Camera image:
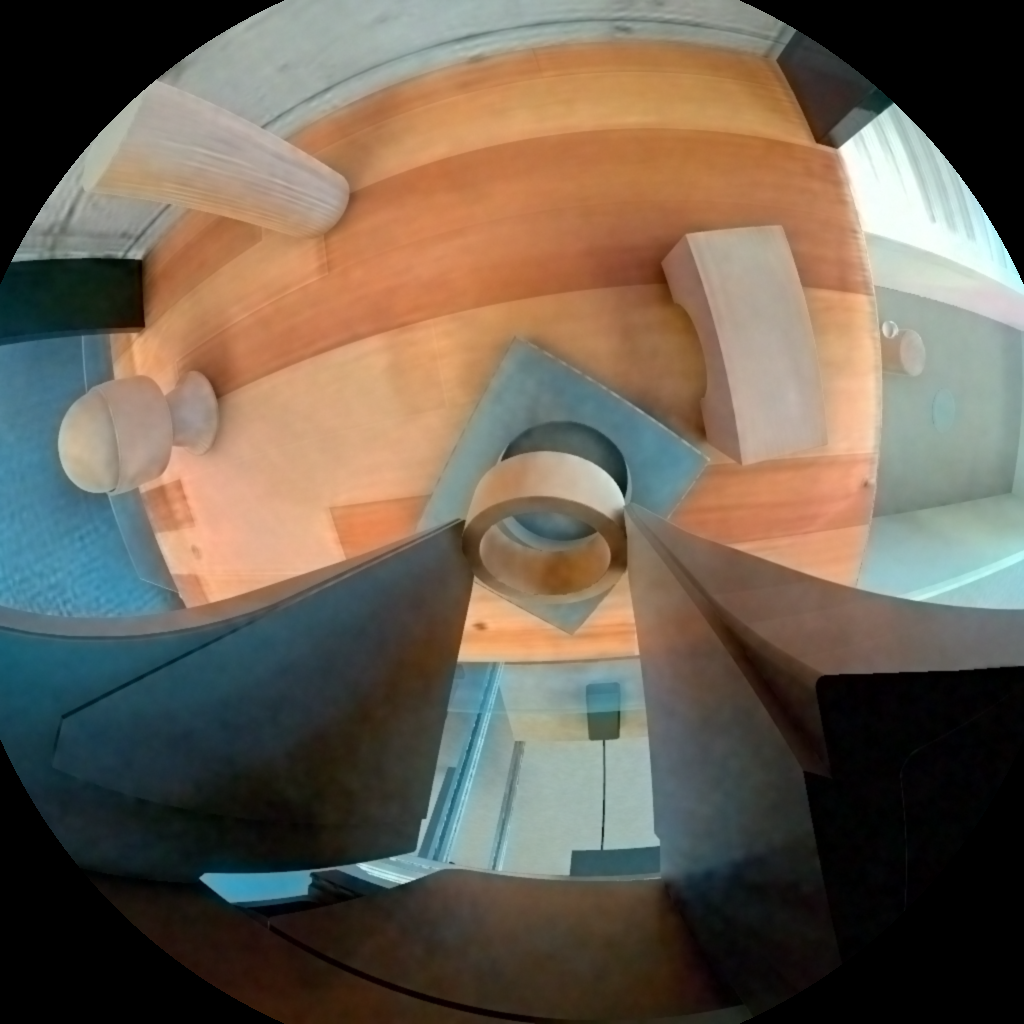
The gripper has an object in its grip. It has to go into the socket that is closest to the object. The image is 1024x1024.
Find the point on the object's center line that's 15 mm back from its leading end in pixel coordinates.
(544, 558)
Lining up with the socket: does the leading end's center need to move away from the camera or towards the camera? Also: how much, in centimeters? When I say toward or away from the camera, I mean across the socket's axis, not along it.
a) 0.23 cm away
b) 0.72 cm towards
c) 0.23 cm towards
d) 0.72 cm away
c
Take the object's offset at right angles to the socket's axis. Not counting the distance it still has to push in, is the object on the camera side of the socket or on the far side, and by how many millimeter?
On the far side, 2.3 mm.
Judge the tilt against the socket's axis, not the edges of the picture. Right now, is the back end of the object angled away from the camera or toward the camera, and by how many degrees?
Away from the camera, 23 degrees
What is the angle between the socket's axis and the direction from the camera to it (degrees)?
18°
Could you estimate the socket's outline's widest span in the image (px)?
139 px
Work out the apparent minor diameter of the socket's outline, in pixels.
132 px
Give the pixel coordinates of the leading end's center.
(548, 513)
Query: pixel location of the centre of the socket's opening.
(561, 490)
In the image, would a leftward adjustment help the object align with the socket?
No
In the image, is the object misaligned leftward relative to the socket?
Yes
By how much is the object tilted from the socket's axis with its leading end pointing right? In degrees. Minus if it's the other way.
-4
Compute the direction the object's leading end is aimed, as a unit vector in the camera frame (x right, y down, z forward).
[0.13, -0.70, 0.70]
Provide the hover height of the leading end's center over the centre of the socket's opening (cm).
1.32 cm
